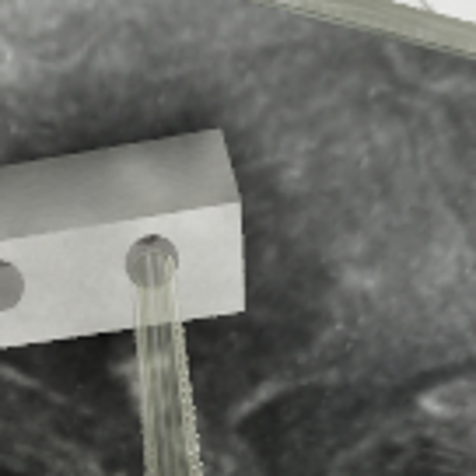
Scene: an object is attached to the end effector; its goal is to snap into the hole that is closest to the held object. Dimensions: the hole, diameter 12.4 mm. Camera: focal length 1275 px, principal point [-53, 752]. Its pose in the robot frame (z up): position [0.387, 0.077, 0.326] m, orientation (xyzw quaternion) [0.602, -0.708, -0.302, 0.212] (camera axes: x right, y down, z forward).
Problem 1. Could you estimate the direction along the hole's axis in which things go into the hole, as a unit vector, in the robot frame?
[0.00, 0.00, -1.00]
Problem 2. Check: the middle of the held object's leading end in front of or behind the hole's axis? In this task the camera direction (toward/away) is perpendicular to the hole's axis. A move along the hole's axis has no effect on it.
In front
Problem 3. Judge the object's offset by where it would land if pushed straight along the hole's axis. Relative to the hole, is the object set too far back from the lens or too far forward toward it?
Too far forward toward the lens, 4.7 mm.
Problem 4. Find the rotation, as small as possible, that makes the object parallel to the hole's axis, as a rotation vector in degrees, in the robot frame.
[1, 5, 0]
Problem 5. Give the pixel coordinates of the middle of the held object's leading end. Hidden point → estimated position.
[152, 270]
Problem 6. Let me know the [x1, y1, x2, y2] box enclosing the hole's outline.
[124, 234, 178, 288]
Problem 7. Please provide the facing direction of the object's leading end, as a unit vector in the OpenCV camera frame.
[0.06, -0.74, 0.67]
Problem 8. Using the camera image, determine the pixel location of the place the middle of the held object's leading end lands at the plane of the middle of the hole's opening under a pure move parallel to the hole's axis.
[148, 241]
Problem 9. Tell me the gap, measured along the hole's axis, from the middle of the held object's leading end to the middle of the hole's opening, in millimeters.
15.9
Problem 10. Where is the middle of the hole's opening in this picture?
[151, 261]
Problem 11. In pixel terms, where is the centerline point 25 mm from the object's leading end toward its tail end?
[158, 330]
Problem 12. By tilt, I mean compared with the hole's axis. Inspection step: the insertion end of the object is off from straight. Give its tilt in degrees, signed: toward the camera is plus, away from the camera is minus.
4.9°
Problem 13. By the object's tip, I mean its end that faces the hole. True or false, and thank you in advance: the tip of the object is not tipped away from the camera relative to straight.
True
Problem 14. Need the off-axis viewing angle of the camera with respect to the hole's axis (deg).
22.5
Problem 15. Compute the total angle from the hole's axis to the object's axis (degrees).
5.0
